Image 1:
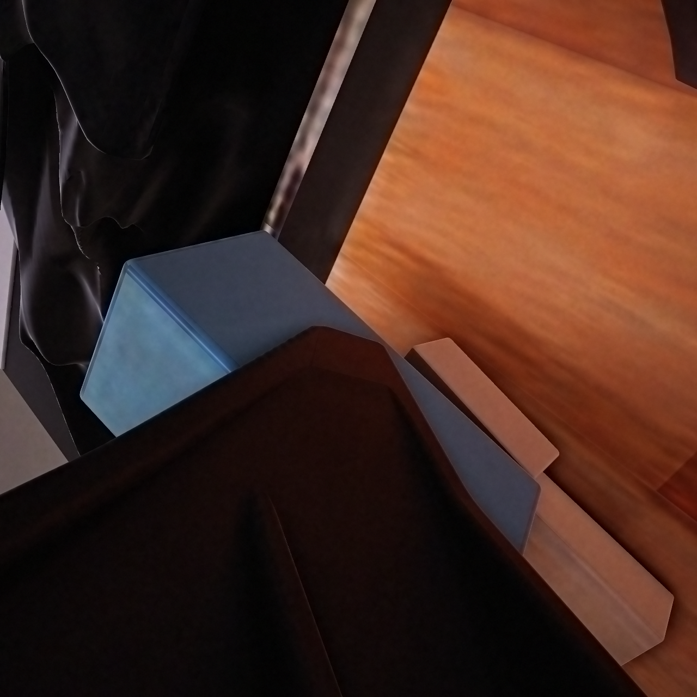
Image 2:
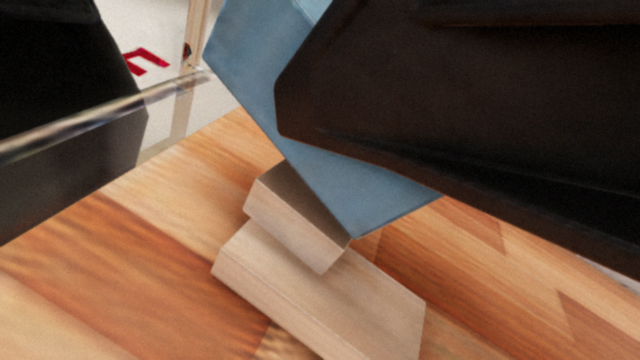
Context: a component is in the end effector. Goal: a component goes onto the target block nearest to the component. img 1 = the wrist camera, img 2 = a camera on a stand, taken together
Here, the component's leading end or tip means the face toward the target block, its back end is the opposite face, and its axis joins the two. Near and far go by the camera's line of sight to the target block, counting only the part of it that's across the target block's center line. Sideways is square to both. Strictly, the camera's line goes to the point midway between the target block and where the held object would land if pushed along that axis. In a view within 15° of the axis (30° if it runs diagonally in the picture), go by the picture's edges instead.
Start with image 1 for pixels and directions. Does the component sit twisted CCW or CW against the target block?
It sits twisted 2.1° CW.
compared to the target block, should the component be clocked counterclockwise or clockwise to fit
counterclockwise
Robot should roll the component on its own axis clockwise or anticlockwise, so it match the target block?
anticlockwise
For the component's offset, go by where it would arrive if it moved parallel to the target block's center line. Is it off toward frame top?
Yes
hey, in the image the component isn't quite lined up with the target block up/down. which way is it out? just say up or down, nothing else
up
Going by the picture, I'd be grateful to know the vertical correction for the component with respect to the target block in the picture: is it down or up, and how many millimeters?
Down, 13.9 mm
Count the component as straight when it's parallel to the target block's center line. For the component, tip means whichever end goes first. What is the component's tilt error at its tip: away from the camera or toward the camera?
The tip is off by 2.6° away from the camera.
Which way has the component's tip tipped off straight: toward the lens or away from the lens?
Away from the lens, by 2.6°.
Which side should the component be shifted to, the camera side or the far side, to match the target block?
The camera side, 1.2 mm.
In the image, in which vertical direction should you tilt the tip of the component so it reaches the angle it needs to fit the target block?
Down
